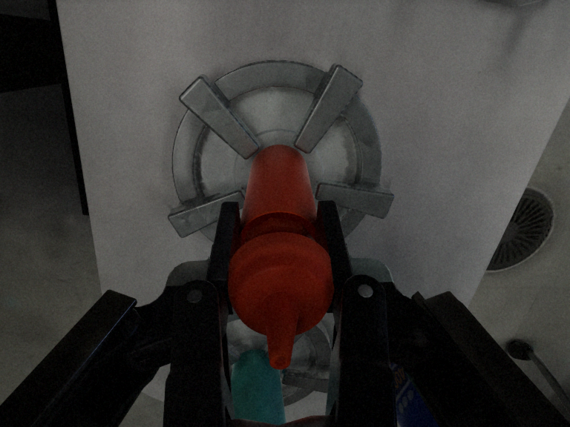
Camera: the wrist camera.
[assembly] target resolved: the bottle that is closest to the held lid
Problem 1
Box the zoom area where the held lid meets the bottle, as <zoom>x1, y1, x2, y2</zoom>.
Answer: <zoom>130, 160, 380, 410</zoom>
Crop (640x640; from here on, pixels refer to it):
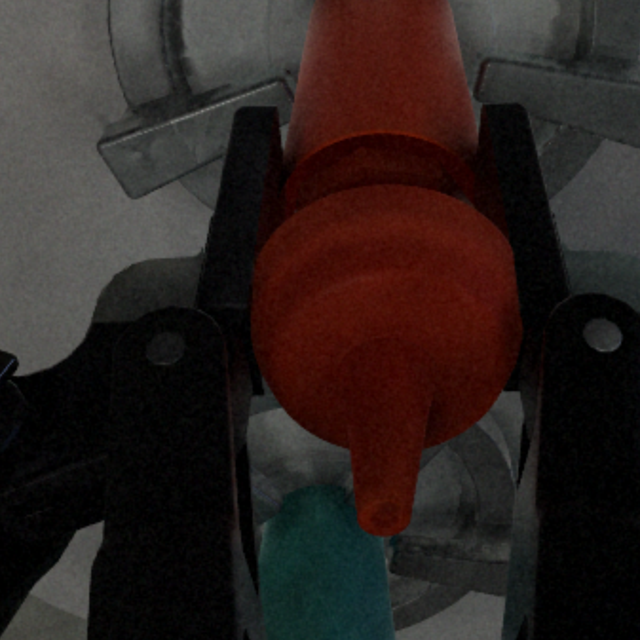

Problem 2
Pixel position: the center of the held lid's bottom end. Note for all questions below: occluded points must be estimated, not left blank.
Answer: [387, 300]

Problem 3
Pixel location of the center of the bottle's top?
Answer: [383, 253]

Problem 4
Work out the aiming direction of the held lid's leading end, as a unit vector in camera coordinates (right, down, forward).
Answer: [-0.04, -0.44, 0.90]

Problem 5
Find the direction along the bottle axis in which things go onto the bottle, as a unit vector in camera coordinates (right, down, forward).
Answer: [-0.06, -0.44, 0.90]

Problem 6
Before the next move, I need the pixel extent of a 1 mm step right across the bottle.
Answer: 6.8

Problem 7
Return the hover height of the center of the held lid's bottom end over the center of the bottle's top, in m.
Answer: 0.0146

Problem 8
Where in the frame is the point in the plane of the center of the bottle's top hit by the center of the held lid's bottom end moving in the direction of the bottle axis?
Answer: [382, 238]

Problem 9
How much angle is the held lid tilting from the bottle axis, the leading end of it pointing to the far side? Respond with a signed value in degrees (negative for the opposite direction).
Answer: 0

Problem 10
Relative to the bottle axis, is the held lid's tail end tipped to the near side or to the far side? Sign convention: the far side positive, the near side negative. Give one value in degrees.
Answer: 0

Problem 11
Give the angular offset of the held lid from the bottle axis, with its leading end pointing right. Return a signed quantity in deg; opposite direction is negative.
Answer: 1

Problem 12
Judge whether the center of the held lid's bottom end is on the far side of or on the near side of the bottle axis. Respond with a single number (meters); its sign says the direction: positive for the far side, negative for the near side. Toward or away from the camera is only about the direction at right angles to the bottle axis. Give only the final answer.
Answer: -0.0027

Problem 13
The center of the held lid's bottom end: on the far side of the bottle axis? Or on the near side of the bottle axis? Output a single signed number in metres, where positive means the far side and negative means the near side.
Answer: -0.0027
